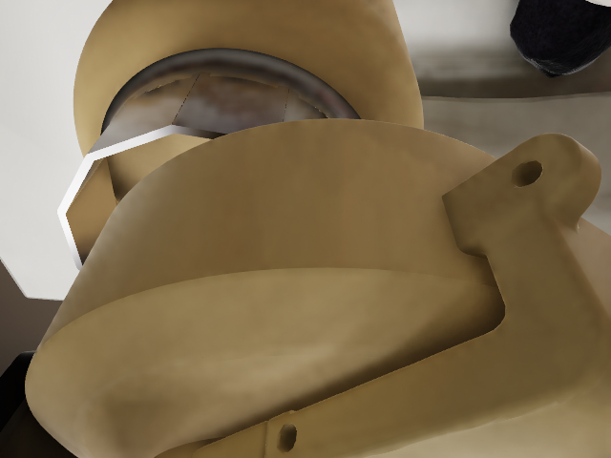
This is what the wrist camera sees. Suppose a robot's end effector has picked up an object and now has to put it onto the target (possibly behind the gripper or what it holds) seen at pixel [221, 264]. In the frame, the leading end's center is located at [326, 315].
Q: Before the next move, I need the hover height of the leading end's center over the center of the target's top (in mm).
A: 17
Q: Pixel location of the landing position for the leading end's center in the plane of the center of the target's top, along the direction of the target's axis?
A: [328, 238]
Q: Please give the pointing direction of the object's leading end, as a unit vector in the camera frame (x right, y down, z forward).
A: [0.04, -0.70, 0.72]
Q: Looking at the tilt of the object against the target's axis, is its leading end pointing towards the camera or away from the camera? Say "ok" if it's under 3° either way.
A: ok
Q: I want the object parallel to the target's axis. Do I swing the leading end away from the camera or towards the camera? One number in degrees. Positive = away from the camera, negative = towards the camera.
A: 0
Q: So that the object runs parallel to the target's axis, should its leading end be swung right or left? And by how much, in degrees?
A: 1° right
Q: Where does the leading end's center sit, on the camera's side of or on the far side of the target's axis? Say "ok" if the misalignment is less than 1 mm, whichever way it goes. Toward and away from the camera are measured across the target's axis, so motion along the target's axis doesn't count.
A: Camera's side
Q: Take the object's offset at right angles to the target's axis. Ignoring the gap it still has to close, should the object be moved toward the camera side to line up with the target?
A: No
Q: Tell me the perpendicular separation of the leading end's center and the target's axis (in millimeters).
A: 23
